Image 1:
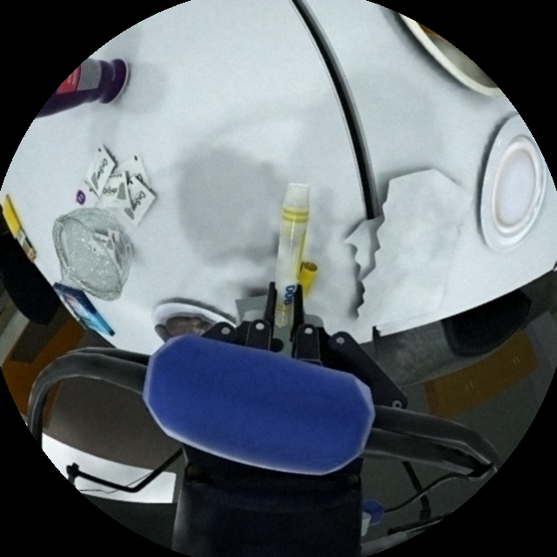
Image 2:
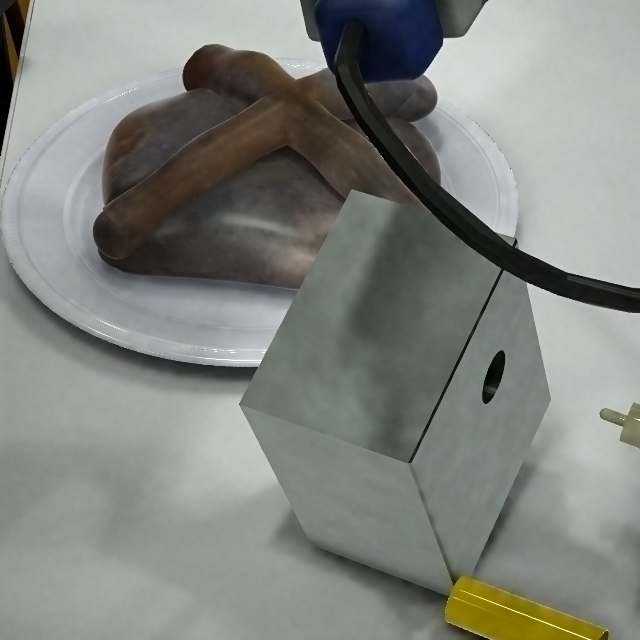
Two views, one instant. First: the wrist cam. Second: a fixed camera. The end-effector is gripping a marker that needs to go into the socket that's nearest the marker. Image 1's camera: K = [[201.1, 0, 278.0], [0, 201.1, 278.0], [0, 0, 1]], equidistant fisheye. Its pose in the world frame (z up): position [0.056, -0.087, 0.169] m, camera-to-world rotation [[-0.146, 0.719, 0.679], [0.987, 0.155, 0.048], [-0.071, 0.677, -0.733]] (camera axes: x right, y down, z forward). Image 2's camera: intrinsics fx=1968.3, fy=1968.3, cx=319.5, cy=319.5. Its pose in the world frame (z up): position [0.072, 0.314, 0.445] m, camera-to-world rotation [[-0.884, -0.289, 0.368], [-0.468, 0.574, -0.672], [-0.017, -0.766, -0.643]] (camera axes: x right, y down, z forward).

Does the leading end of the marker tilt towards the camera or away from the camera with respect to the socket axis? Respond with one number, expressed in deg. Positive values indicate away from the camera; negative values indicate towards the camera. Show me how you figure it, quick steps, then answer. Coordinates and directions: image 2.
If it were straight, the marker would be seen about 77° from end-on
It's seen about 85° from end-on
Its rear end leans 85 - 77 = 8° away from the camera, so its leading end points towards the camera
Final answer: -8
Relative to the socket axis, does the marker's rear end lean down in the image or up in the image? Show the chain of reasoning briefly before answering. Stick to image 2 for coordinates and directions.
Leading end at (599, 412)
10 mm back along its center line: (634, 424)
If it were straight, that would be at (634, 423)
The difference has a component of 1.5 px down in the image
At about 3.65 px/mm, that's 1.5 / 3.65 = 0.4 mm
Its rear end leans asin(0.4 / 10) = 2° that way, so its leading end points up in the image
Final answer: Down
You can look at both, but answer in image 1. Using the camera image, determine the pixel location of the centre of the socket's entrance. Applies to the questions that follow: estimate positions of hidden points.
(275, 345)
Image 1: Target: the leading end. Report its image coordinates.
(280, 327)
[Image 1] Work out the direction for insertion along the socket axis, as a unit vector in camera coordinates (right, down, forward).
[-0.15, 0.72, 0.68]
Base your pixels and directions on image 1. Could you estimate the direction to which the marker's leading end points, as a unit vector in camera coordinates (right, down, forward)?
[-0.08, 0.81, 0.59]
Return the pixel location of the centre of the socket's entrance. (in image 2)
(493, 377)
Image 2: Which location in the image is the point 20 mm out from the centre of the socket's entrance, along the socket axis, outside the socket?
(559, 398)
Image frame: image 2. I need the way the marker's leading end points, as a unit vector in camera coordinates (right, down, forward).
[-0.91, -0.34, 0.24]
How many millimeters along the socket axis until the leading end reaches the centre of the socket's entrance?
31.6 mm
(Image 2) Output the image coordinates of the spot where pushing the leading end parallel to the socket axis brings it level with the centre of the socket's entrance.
(494, 377)
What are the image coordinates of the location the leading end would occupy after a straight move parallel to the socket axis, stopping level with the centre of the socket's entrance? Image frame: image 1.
(275, 344)
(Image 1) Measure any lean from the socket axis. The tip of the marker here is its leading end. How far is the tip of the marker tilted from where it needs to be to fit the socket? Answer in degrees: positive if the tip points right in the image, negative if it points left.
+5°
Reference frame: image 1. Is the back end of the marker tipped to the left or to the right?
left
